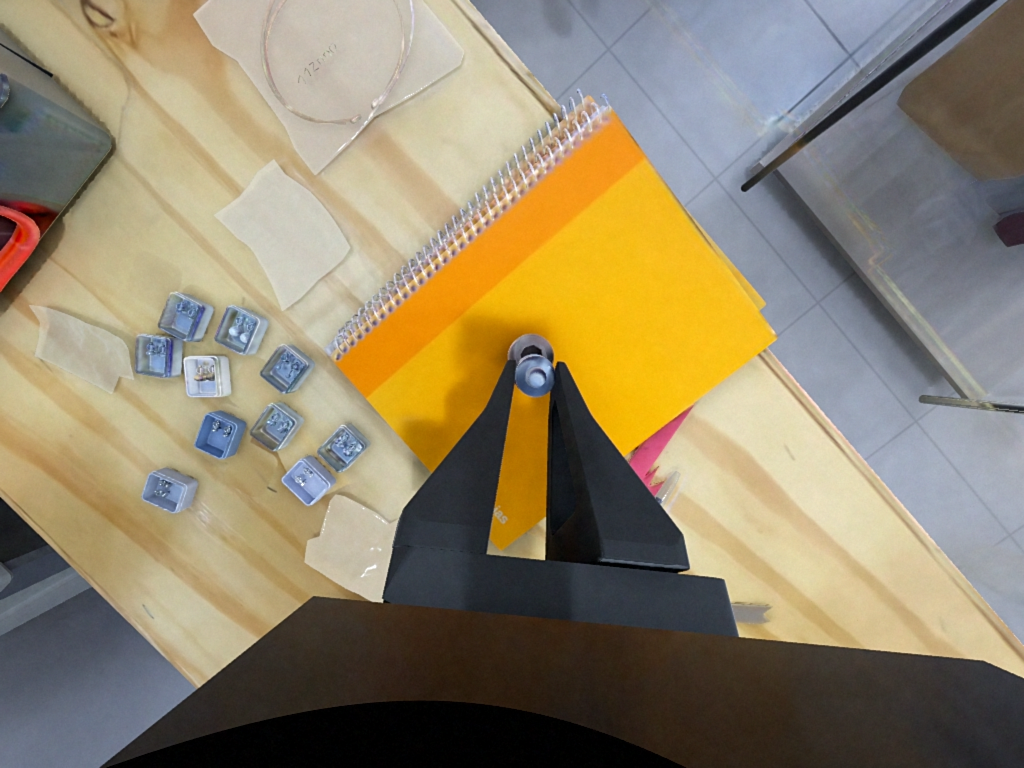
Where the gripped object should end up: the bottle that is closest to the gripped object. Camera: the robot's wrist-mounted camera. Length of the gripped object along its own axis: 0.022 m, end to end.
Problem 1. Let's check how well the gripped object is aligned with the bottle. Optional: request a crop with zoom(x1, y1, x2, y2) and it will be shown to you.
zoom(490, 330, 590, 430)
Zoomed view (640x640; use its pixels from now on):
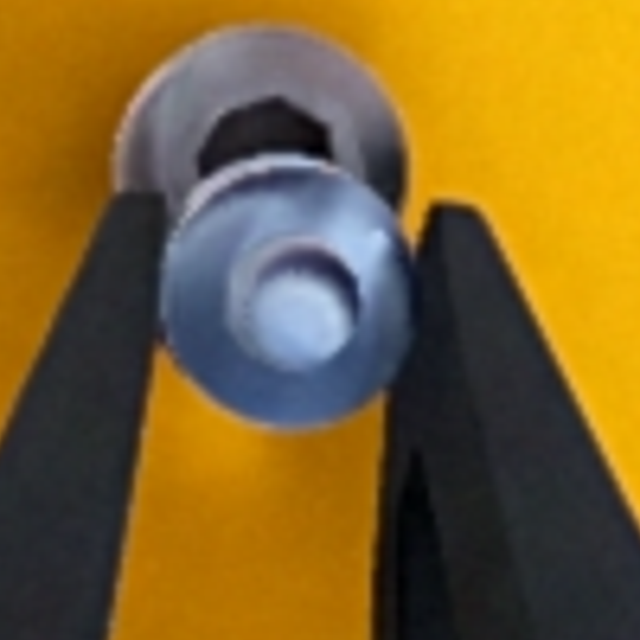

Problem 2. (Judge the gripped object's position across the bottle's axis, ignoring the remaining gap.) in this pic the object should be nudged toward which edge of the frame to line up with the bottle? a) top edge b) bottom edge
a

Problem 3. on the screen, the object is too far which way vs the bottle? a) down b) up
a

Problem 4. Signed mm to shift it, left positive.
0.9 mm

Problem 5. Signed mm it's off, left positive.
-0.9 mm

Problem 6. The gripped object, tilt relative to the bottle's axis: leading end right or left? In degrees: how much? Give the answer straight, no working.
2 degrees left

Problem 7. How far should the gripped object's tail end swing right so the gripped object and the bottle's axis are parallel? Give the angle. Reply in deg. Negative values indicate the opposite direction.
-2
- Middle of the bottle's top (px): (268, 169)
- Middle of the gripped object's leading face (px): (282, 288)
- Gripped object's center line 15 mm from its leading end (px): (298, 302)
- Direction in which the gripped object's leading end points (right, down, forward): [0.01, -0.08, 1.00]
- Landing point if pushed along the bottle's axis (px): (281, 286)
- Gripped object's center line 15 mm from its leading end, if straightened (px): (289, 306)
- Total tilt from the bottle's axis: 2 degrees
